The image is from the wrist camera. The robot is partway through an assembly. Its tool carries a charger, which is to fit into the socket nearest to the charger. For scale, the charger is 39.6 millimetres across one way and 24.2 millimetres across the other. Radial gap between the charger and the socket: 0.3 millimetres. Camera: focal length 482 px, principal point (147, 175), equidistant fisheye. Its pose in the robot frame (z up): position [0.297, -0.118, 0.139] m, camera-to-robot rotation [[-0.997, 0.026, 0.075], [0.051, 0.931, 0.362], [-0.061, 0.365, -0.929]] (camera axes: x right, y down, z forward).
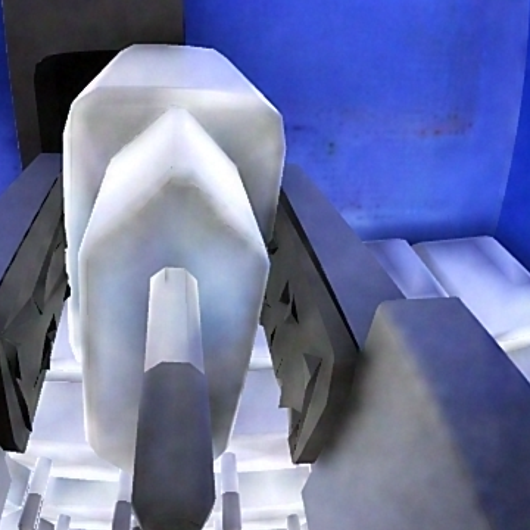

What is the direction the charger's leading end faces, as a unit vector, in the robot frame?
[0.02, 0.02, -1.00]
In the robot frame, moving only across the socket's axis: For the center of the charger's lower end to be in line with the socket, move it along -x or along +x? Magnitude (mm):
17.1 mm +x
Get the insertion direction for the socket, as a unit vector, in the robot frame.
[0.00, 0.00, -1.00]
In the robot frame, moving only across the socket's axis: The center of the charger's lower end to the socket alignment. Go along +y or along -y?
+y
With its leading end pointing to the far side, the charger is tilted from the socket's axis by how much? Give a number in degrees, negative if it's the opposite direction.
1.2
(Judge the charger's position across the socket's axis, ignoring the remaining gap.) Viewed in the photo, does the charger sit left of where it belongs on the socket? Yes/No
No
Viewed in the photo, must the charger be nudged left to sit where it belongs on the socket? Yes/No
Yes
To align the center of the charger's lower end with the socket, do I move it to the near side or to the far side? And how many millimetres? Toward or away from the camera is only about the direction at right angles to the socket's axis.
6.9 mm to the far side
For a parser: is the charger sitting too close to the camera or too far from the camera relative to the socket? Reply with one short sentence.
It is too close to the camera.
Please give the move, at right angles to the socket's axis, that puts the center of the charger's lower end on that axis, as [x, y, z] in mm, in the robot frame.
[17.1, 0.9, 0.0]
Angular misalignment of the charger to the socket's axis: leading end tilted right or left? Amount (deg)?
0.6° left
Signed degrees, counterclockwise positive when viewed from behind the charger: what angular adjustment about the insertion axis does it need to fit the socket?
+5.6
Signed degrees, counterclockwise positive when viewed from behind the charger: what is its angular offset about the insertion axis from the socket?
-5.6
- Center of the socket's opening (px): (93, 139)
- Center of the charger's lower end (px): (168, 134)
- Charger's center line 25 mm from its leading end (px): (168, 173)
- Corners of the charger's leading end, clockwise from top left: (116, 41), (230, 48), (214, 218), (112, 212)
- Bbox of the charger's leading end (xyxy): [112, 41, 230, 218]
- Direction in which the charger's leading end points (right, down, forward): [0.04, -0.35, 0.94]
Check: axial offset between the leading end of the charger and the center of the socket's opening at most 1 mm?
Yes
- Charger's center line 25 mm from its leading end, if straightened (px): (165, 175)
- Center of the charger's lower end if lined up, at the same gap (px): (92, 140)
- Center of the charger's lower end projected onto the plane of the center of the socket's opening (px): (168, 133)
